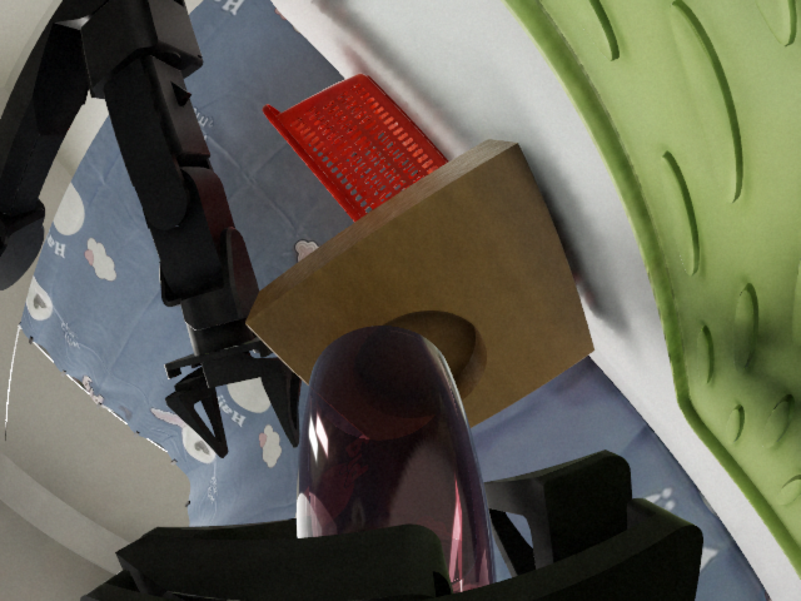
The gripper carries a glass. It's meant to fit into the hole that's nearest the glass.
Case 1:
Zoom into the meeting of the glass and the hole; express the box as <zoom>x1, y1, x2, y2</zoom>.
<zoom>140, 230, 480, 570</zoom>
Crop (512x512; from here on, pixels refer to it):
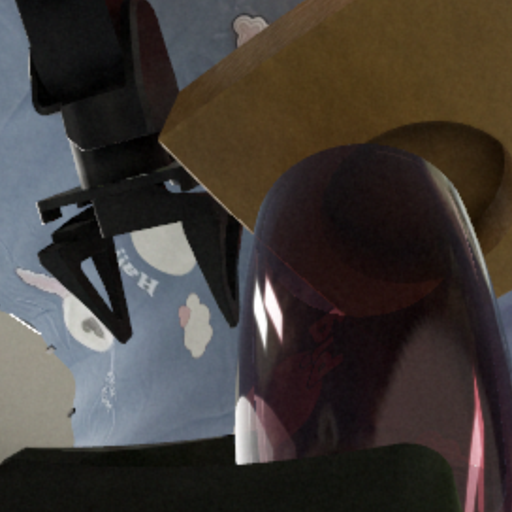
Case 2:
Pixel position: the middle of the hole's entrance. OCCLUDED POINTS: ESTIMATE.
(424, 211)
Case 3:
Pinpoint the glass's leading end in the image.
(362, 241)
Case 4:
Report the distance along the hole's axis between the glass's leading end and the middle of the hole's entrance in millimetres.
11.8 mm
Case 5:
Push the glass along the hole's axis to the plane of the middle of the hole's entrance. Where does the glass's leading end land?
(359, 220)
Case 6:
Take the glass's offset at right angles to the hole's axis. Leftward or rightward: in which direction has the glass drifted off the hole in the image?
Leftward
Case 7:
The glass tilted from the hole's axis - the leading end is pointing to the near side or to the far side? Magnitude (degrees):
far side, 9°
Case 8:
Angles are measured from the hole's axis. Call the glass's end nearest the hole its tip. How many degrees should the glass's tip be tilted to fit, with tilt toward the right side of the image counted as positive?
-2°
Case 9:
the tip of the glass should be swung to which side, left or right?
left
